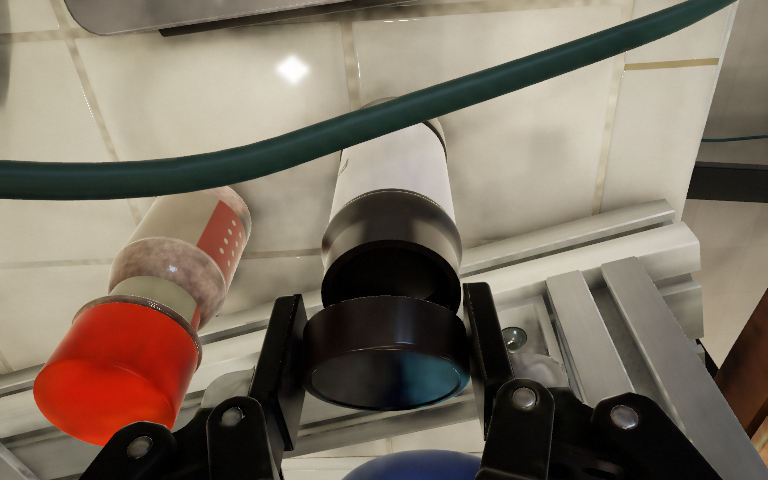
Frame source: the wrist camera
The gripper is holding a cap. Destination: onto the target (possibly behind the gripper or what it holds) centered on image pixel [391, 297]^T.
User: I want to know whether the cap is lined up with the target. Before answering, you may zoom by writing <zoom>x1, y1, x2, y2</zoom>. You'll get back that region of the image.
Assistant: <zoom>290, 150, 540, 400</zoom>
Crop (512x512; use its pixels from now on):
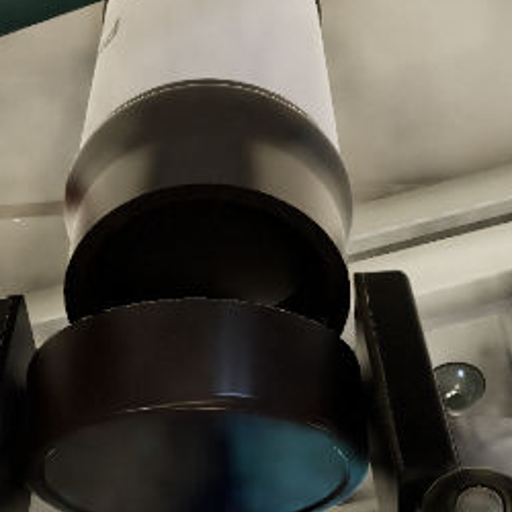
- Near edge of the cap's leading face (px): (195, 296)
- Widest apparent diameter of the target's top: 289 px
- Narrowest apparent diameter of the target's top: 220 px
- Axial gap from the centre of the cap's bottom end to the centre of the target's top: 9.3 mm
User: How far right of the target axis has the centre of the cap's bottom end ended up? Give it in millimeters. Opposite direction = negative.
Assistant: -1.7
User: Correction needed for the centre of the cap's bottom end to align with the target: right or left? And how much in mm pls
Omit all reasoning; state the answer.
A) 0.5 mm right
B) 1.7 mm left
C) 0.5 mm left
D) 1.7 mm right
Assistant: D
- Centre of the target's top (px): (207, 302)
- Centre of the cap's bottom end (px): (193, 380)
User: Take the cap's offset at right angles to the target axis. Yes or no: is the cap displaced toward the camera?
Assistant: No
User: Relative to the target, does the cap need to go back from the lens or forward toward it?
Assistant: Forward toward the lens, 6.0 mm.
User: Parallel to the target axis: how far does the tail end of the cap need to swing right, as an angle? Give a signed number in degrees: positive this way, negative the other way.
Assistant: -1
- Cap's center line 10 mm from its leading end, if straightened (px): (192, 436)
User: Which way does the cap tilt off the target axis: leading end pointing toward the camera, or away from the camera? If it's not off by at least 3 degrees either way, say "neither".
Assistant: Toward
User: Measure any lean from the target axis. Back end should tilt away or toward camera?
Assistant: toward
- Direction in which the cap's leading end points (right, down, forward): [-0.01, -0.81, 0.59]
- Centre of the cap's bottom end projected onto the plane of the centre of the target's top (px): (194, 334)
